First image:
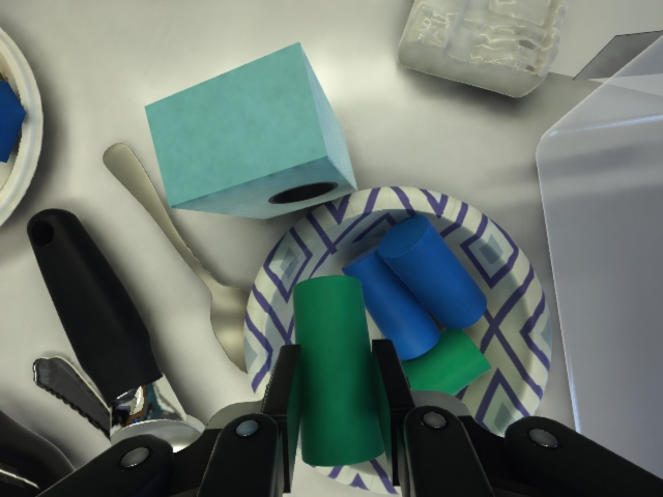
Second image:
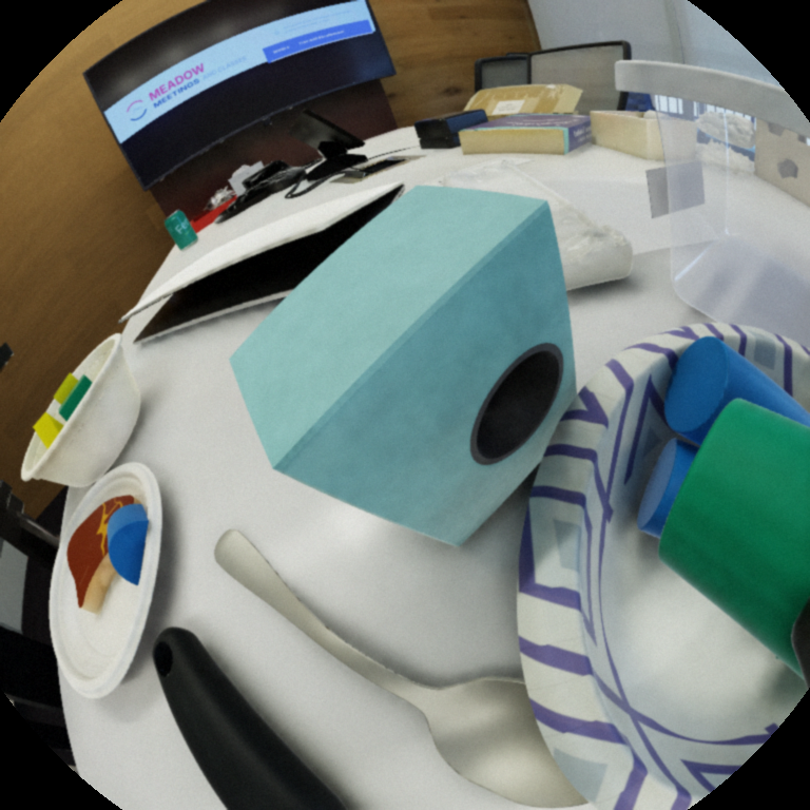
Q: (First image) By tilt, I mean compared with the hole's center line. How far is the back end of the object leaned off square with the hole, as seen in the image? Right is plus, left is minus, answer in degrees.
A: -8°
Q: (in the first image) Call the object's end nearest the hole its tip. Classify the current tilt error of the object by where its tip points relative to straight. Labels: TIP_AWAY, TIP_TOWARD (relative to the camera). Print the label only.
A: TIP_AWAY
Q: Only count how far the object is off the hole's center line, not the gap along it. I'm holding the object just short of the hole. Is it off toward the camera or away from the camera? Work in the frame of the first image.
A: It's off toward the camera.
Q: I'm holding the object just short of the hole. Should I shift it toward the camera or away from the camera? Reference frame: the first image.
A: I should shift it away from the camera.
